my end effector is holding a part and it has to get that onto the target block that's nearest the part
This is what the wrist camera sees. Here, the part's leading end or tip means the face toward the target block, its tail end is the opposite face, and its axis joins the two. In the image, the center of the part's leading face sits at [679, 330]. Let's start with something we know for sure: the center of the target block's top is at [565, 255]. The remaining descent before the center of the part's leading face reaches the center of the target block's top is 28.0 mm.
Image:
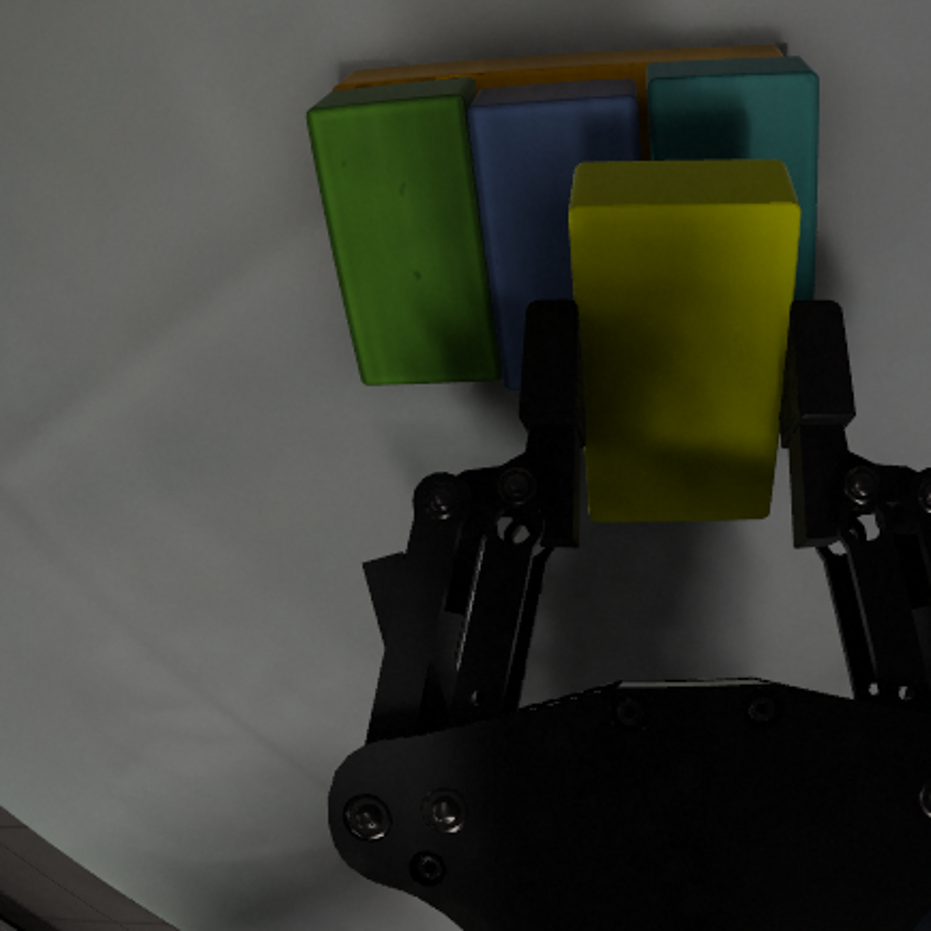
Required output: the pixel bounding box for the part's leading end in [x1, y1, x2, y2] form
[573, 157, 786, 466]
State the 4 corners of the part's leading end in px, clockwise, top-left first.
[573, 160], [786, 157], [761, 463], [592, 466]
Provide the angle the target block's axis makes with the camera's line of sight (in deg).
25°
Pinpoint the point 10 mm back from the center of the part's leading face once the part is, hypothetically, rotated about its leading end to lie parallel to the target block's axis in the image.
[683, 363]
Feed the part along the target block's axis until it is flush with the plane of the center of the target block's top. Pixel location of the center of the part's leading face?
[670, 257]
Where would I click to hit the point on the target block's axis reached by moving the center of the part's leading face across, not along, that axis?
[555, 327]
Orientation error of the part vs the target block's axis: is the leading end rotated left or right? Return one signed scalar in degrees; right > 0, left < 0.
1
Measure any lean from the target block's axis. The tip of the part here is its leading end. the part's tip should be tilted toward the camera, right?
no
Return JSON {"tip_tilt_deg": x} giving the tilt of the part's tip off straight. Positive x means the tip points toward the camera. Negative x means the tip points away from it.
{"tip_tilt_deg": 6}
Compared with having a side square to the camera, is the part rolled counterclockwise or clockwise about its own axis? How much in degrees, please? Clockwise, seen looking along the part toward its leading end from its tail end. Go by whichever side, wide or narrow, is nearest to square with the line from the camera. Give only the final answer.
clockwise, 4°
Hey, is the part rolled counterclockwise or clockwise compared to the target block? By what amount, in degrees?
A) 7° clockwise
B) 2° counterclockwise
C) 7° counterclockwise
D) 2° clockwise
D
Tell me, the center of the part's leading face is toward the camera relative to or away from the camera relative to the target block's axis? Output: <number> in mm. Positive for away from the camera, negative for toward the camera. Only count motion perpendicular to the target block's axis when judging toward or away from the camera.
0.4
